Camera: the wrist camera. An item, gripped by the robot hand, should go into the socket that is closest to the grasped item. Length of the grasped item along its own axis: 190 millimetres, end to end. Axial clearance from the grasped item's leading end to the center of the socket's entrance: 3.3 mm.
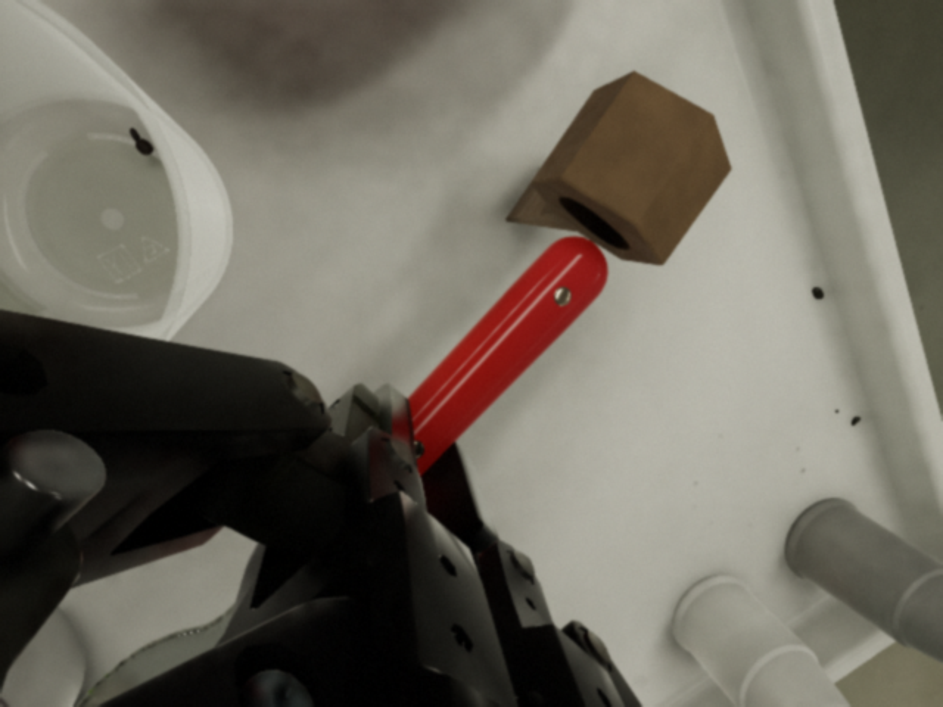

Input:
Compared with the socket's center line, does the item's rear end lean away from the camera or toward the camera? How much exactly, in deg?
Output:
Toward, 11 degrees
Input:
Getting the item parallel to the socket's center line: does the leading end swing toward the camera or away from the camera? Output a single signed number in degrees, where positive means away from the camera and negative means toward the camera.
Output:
-11
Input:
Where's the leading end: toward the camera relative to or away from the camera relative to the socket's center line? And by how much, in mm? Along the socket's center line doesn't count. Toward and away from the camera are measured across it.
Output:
Away, 4.9 mm
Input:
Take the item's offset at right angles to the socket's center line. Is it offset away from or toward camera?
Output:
Away
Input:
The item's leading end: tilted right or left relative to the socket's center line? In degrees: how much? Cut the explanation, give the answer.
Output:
Right, 9 degrees
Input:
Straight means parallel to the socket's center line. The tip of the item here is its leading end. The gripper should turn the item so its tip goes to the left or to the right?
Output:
So the tip goes to the left.
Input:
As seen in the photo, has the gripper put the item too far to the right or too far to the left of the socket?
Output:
It has put it too far to the right.
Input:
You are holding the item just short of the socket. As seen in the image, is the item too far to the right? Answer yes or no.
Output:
Yes
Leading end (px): [596, 248]
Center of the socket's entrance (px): [594, 224]
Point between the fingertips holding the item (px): [395, 449]
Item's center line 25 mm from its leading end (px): [528, 319]
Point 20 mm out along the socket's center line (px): [546, 293]
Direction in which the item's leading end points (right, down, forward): [0.69, -0.71, 0.12]
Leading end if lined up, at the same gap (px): [586, 235]
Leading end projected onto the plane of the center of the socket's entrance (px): [604, 237]
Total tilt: 14 degrees
